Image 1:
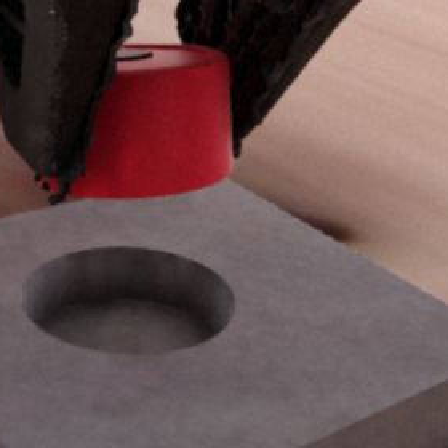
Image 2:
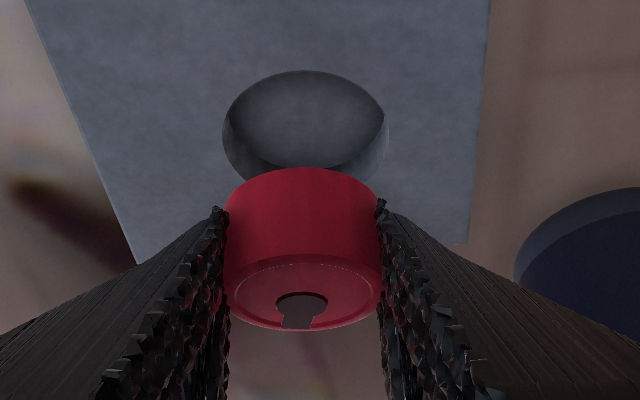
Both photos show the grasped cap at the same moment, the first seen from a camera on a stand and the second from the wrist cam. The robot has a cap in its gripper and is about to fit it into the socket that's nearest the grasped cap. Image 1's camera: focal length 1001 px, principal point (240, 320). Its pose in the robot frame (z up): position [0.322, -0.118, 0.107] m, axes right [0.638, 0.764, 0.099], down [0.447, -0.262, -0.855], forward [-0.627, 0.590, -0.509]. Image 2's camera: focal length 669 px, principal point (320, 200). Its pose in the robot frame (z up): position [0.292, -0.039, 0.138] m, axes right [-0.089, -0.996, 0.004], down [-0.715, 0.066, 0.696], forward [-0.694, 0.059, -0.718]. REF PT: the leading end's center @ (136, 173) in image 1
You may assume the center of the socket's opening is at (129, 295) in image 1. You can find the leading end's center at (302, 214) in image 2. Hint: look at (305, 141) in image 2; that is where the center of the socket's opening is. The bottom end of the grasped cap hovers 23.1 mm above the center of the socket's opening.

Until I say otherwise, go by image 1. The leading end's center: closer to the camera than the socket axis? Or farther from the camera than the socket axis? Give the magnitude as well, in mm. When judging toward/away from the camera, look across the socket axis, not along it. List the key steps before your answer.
Image 1: leading end at (136, 173), socket at (129, 295)
Image 2: leading end at (302, 214), socket at (305, 141)
Let g be the gap along the axis, d the offset away from image 1's camera, and s the offset to the right in image 1
s ≈ 0.2 mm
In image 1 it looks 20.3 mm out along the axis: 0.87 g + 0.5 d = 20.3
In image 2 it looks -0.4 mm across the axis (right is positive): -0.49 d - 0.87 s = -0.4
Solving: g = 23.1 mm, d = 0.5 mm
So: Farther, 0.5 mm
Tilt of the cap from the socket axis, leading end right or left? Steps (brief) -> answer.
Leading end at (136, 173)
10 mm back along its center line: (132, 113)
If it were straight, that would be at (139, 115)
The difference has a component of 7.4 px left
At about 6.24 px/mm, that's 7.4 / 6.24 = 1.2 mm
Its tail end leans asin(1.2 / 10) = 7° that way, so its leading end points right
So: Right
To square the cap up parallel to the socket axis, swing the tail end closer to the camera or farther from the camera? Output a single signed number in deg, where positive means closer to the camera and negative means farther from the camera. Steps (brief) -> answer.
Leading end at (136, 173)
10 mm back along its center line: (132, 113)
If it were straight, that would be at (139, 115)
The difference has a component of 3.0 px farther from the camera
At about 2.12 px/mm, that's 3.0 / 2.12 = 1.4 mm
Its tail end leans asin(1.4 / 10) = 8° that way, so its leading end points closer to the camera
So: 8
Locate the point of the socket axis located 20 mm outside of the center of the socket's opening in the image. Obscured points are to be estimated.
(134, 191)
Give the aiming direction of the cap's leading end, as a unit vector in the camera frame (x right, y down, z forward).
[0.03, 0.92, 0.39]
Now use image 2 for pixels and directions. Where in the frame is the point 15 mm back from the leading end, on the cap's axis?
(303, 279)
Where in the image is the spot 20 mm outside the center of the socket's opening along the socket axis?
(304, 202)
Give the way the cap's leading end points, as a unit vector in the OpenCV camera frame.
[-0.03, -0.82, 0.58]
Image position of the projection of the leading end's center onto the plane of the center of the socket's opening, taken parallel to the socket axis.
(303, 142)
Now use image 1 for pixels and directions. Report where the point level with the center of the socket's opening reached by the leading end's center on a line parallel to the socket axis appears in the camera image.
(130, 294)
